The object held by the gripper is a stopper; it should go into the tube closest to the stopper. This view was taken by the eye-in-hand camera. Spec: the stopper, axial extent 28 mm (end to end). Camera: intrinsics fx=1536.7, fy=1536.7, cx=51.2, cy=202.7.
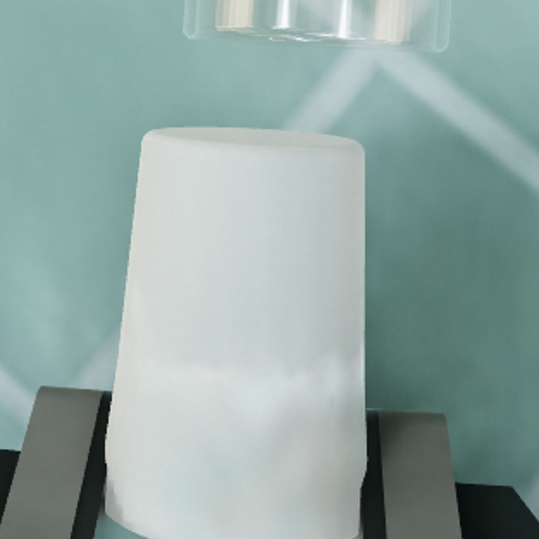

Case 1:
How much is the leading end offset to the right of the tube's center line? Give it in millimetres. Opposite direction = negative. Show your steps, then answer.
Leading end at [253, 135], tube at [313, 43]
Gap along the axis ≈ 7.0 mm
Pushed straight in, it lands at [259, 37]
Its miss has a component of 53.8 px left
Scale that way ≈ 13.71 px/mm
Offset = 53.8 / 13.71 = 3.9 mm
Final answer: -3.9
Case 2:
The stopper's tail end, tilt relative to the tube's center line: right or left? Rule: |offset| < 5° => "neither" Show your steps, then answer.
Leading end at [253, 135]
20 mm back along its center line: [237, 406]
If it were straight, that would be at [234, 408]
The difference has a component of 3.0 px right
At about 13.75 px/mm, that's 3.0 / 13.75 = 0.2 mm
Its tail end leans asin(0.2 / 20) = 1° that way, so its leading end points left
Final answer: neither
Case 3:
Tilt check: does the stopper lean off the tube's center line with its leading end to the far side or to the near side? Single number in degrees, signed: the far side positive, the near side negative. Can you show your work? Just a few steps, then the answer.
Leading end at [253, 135]
20 mm back along its center line: [237, 406]
If it were straight, that would be at [234, 408]
The difference has a component of 2.1 px to the far side
At about 2.93 px/mm, that's 2.1 / 2.93 = 0.7 mm
Its tail end leans asin(0.7 / 20) = 2° that way, so its leading end points to the near side
Final answer: -2
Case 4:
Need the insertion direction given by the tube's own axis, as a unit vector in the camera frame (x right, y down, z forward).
[0.06, -0.99, -0.09]
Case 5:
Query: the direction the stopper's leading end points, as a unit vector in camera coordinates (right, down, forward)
[0.04, -0.99, -0.13]
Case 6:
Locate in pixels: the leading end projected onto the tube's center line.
[306, 135]
